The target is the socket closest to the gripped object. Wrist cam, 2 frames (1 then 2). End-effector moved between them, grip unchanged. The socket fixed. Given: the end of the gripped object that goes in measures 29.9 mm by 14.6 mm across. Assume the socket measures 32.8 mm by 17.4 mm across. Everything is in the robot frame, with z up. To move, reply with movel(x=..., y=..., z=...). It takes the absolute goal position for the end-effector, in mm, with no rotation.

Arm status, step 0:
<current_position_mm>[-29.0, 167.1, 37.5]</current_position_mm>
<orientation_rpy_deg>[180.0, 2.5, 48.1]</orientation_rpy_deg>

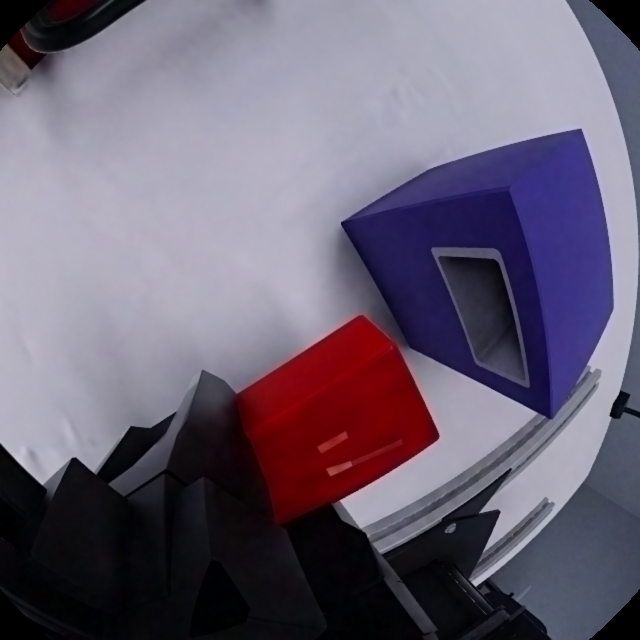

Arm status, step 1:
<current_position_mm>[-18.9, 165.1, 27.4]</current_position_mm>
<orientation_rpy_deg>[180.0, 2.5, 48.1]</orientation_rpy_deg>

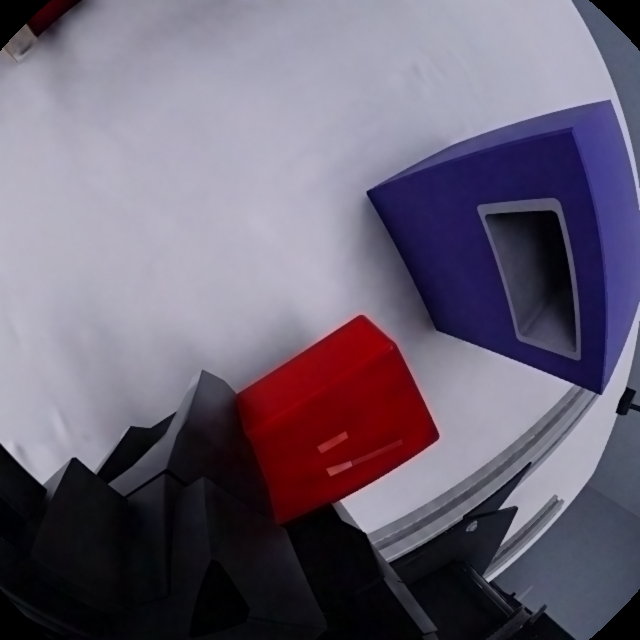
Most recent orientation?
[180.0, 2.5, 48.1]
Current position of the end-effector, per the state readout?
[-18.9, 165.1, 27.4]
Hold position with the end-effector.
movel(x=-18.9, y=165.1, z=27.4)
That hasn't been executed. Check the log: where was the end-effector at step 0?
[-29.0, 167.1, 37.5]
